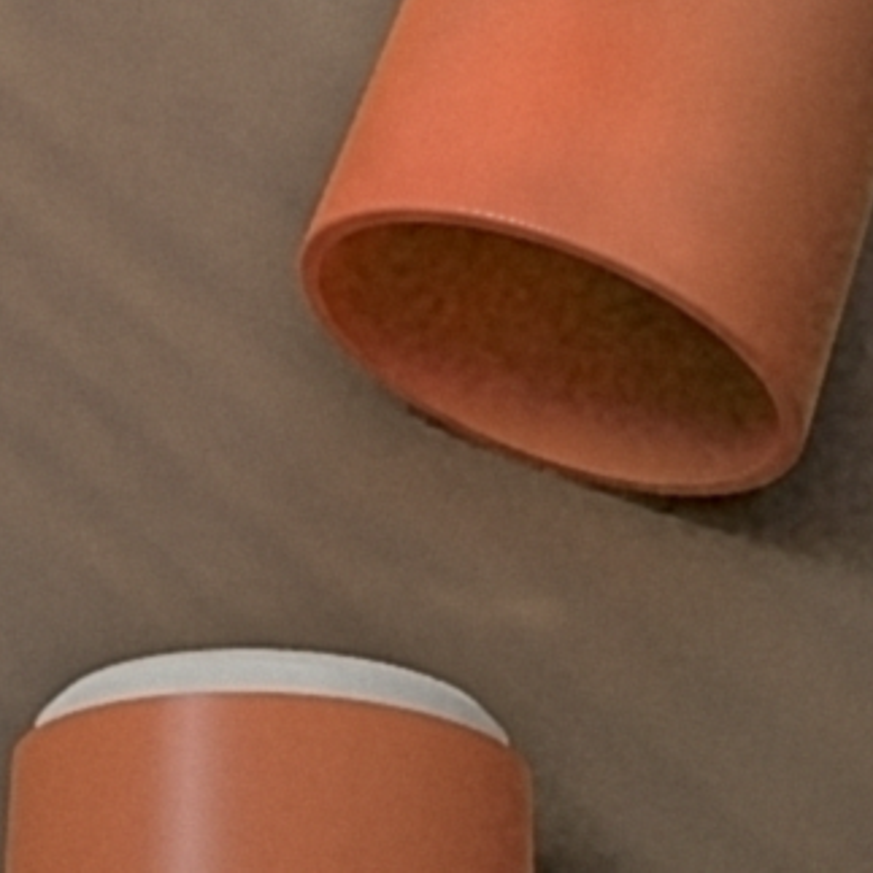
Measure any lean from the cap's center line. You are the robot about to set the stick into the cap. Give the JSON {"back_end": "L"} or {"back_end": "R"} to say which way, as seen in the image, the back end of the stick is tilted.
{"back_end": "R"}
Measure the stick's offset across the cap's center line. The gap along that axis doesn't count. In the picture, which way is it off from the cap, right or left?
left
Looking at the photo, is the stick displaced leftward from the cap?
Yes
